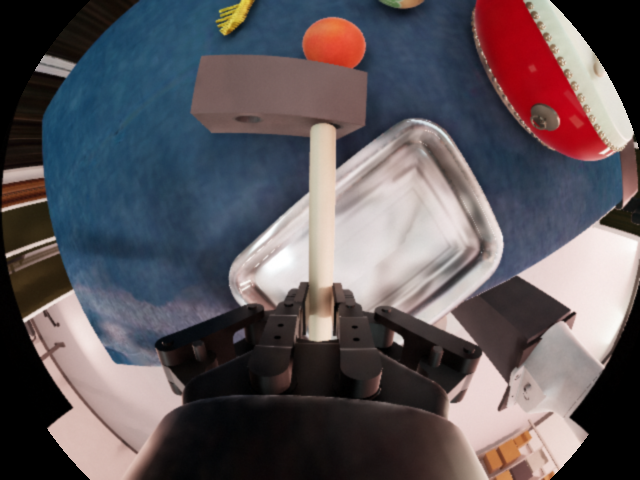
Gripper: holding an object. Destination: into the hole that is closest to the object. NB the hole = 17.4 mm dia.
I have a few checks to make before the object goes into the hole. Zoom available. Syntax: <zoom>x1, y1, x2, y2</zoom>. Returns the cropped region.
<zoom>260, 100, 370, 210</zoom>
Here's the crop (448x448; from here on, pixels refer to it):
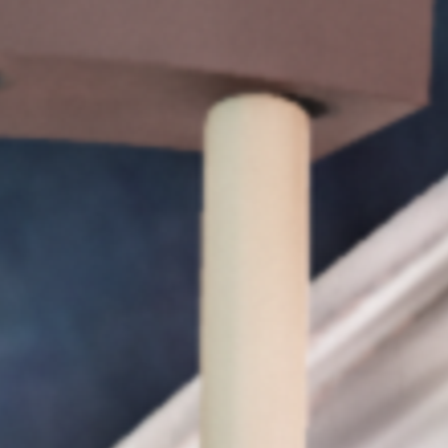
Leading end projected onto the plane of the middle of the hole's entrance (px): (258, 91)

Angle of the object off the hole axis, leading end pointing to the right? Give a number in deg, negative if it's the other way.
-3

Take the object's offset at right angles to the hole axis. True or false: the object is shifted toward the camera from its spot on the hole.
True

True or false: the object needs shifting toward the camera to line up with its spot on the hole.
False
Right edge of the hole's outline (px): (330, 111)
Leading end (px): (257, 104)

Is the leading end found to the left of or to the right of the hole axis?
Left

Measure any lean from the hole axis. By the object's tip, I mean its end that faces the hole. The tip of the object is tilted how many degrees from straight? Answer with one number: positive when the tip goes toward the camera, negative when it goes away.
-5°
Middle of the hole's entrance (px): (278, 106)
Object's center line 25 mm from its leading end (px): (255, 252)
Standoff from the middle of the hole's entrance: 2.3 mm
